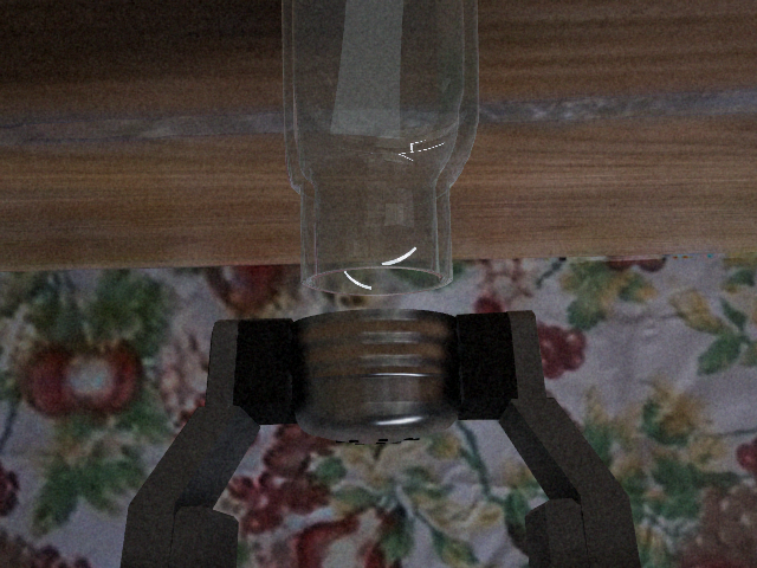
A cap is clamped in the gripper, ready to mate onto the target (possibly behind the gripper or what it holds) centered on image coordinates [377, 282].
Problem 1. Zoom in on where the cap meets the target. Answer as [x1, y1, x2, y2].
[230, 190, 530, 490]
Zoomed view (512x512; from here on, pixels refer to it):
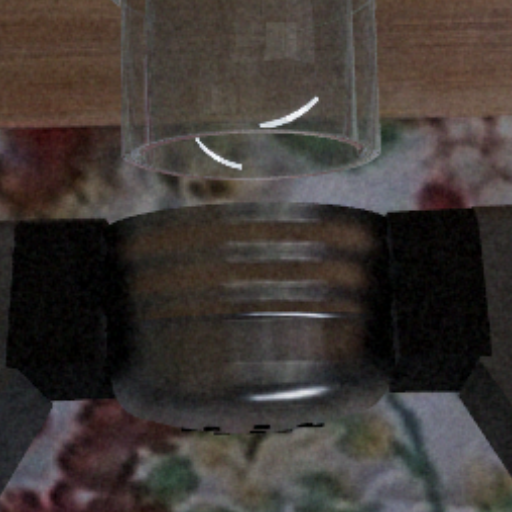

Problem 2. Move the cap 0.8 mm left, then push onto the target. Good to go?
No. That move goes the wrong way. Tilt the cap's rear end 2° farther from the camera, pivoting on its leading end. Shift the cap 0.8 mm right. Then push it straight on.

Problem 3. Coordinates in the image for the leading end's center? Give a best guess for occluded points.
[246, 231]

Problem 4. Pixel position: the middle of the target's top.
[251, 157]

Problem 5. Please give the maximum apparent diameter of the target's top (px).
259 px

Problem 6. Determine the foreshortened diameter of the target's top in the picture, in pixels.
52 px

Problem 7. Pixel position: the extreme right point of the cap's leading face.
[388, 226]

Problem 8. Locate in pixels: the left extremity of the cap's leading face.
[103, 236]

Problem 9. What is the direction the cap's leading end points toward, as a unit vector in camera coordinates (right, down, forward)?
[-0.04, -0.97, 0.24]

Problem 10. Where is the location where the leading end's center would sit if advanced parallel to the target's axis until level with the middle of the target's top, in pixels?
[244, 156]

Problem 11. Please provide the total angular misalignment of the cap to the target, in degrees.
3°
